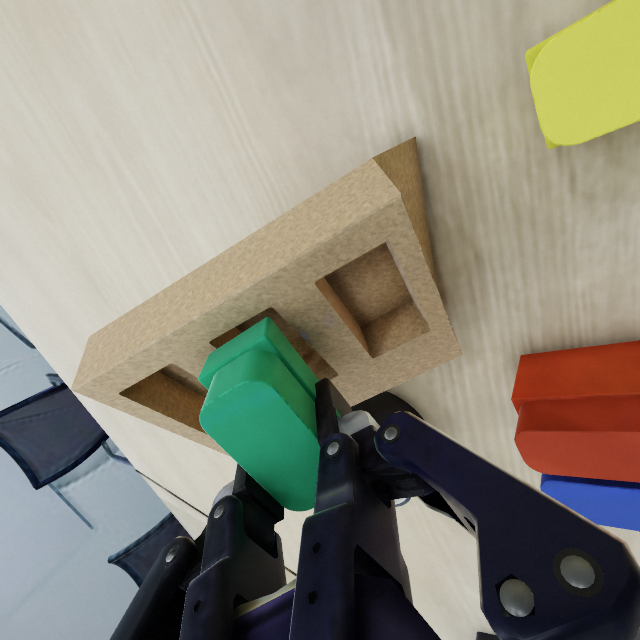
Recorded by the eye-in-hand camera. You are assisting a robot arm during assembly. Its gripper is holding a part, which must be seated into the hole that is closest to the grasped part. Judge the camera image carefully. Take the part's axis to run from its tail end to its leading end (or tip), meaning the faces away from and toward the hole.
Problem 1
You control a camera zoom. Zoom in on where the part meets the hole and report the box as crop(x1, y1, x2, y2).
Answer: crop(150, 220, 450, 520)
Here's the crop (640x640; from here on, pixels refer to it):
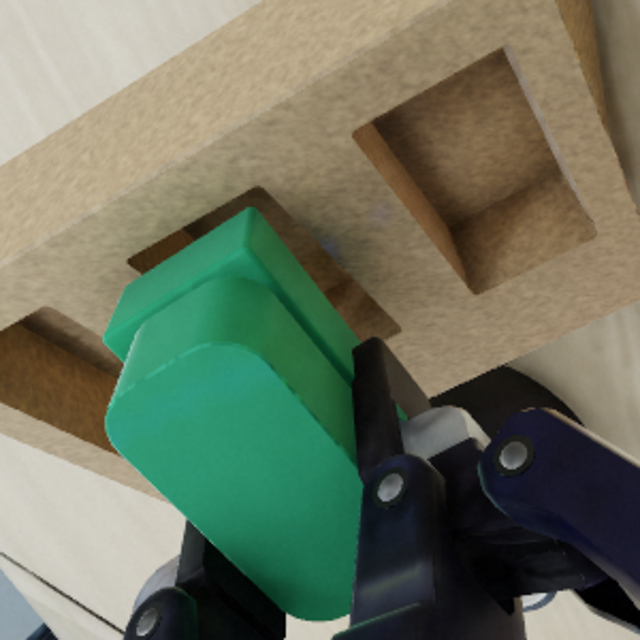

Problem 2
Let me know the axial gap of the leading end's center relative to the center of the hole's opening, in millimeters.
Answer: 15.0

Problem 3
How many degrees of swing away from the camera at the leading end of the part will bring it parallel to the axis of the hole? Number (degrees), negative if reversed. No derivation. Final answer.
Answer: -22.3

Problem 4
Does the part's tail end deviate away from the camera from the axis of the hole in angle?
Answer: no

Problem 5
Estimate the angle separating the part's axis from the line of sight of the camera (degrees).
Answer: 34.6

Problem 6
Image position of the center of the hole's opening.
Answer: (279, 300)

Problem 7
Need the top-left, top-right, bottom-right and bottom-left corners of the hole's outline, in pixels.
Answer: (122, 261), (259, 183), (404, 331), (294, 385)

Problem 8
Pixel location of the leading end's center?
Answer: (281, 358)

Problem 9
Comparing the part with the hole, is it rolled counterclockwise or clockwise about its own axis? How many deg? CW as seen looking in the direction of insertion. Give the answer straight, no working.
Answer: 1.0 degrees counterclockwise

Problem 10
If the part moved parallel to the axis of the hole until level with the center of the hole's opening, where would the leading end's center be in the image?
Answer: (272, 301)

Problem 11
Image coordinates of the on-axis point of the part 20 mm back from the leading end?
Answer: (278, 421)

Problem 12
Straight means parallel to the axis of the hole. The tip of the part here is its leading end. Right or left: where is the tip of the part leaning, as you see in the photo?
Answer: right

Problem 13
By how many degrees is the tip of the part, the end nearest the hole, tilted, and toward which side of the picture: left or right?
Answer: 6.2° to the right

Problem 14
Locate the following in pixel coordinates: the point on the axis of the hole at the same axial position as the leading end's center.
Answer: (289, 356)

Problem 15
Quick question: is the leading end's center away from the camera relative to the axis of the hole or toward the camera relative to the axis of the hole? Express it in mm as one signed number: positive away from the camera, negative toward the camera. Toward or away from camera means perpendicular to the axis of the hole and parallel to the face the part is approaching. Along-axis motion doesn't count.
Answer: 0.0
